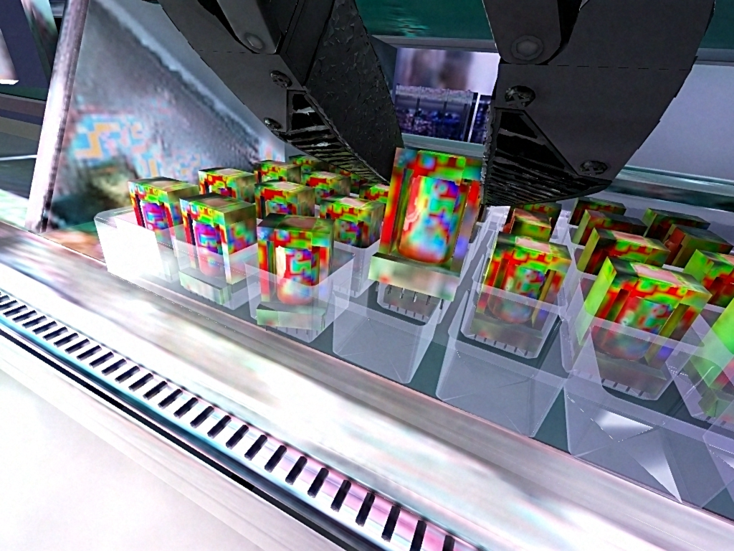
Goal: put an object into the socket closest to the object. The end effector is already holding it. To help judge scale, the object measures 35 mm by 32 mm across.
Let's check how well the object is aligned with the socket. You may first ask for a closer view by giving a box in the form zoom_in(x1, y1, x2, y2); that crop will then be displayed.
zoom_in(270, 90, 610, 430)
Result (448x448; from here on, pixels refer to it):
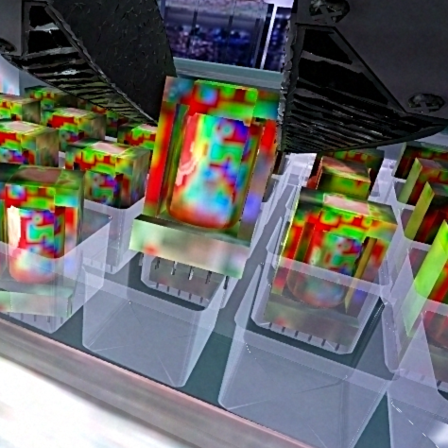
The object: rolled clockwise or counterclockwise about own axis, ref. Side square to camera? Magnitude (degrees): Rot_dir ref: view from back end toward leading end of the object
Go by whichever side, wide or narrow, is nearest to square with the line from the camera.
7° clockwise
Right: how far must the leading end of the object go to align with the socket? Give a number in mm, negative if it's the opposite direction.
-9
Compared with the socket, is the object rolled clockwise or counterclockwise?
counterclockwise
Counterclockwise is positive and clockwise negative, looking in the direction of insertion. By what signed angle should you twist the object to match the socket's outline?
-6°
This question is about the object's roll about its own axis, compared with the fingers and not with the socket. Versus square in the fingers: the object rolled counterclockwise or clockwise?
counterclockwise
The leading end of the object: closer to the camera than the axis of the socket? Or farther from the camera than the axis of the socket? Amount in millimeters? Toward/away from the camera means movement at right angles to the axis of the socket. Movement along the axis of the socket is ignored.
3 mm closer
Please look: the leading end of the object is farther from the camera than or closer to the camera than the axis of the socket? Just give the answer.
closer
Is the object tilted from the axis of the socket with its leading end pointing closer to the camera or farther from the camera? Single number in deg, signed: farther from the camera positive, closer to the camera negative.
-9
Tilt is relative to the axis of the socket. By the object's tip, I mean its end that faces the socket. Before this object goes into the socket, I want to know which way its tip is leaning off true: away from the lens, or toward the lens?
Toward the lens
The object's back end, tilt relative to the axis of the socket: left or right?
right
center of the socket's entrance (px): [163, 260]
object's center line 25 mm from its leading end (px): [208, 183]
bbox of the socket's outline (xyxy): [78, 222, 237, 313]
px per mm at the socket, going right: 3.0
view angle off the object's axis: 70°
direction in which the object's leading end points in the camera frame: [-0.16, 0.93, 0.34]
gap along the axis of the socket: 4 mm
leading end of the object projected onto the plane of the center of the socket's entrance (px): [189, 270]
